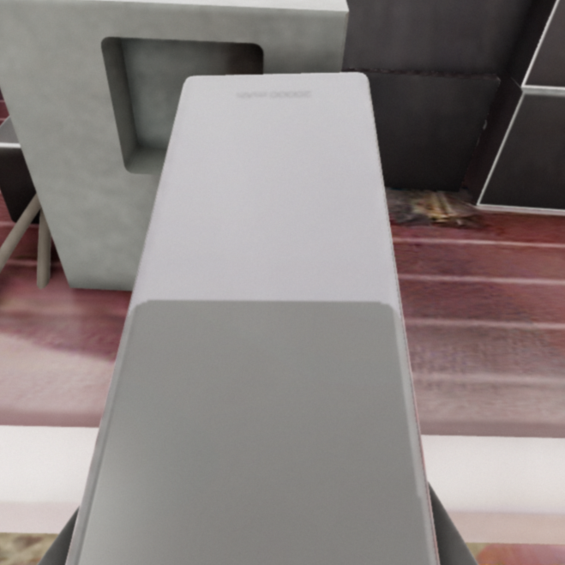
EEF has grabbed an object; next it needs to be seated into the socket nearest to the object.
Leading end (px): [278, 139]
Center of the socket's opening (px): [187, 115]
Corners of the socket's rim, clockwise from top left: [98, 36], [263, 43], [260, 179], [125, 173]
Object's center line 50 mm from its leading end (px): [272, 271]
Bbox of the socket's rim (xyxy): [98, 36, 263, 179]
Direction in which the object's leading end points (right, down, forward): [0.04, -0.80, 0.60]
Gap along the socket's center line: 19.5 mm
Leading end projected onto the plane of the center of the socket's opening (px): [279, 112]
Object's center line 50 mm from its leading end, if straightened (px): [272, 242]

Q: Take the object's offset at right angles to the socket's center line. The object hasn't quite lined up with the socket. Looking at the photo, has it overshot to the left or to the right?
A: It has overshot to the right.

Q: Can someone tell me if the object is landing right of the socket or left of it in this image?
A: It's landing right of it.

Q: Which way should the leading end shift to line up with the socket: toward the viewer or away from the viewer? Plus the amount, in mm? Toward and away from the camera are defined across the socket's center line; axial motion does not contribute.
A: Away, 9.7 mm

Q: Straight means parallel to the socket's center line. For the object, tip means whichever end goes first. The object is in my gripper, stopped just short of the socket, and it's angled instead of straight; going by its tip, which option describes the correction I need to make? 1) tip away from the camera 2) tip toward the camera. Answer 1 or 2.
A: 1

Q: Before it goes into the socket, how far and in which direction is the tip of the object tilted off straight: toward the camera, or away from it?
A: 12° toward the camera

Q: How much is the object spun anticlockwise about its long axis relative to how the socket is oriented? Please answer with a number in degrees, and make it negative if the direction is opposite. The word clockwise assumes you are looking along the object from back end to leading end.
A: 4

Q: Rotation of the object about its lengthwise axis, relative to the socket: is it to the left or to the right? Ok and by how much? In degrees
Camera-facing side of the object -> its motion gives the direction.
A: Left, 4°
